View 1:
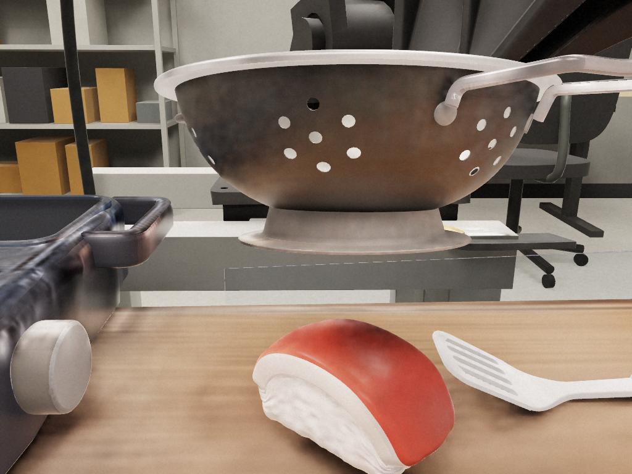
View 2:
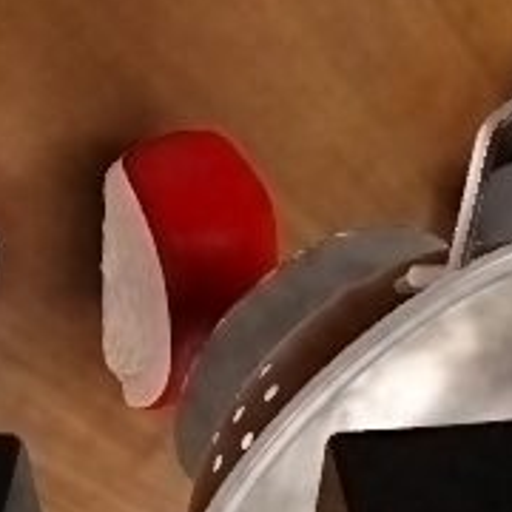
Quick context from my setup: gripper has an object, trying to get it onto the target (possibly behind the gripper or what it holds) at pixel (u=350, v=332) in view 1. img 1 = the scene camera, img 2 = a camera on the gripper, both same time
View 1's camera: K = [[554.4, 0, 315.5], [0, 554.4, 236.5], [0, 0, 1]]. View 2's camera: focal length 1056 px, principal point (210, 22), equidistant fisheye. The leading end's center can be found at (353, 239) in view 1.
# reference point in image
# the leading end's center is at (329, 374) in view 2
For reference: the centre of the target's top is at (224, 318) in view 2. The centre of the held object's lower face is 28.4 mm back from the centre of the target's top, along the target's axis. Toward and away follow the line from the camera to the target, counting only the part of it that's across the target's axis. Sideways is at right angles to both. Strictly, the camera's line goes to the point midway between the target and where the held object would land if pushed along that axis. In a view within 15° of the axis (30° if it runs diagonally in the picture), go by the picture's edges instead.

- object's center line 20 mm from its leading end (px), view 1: (354, 163)
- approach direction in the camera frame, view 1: [0.00, 0.96, 0.29]
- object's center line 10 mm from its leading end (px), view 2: (362, 407)
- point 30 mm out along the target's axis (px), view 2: (327, 388)
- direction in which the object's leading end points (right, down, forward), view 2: [-0.46, -0.33, 0.82]
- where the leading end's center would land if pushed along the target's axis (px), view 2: (231, 309)
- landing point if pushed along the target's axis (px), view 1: (350, 336)

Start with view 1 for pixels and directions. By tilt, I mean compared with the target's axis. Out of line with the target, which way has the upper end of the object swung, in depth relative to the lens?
Away from the lens

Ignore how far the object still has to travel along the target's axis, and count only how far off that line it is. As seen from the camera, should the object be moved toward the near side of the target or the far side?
far

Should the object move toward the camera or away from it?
away

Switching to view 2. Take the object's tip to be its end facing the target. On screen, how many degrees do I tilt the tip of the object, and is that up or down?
10°, down

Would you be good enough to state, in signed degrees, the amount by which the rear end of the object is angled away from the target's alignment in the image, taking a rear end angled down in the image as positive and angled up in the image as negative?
+10°
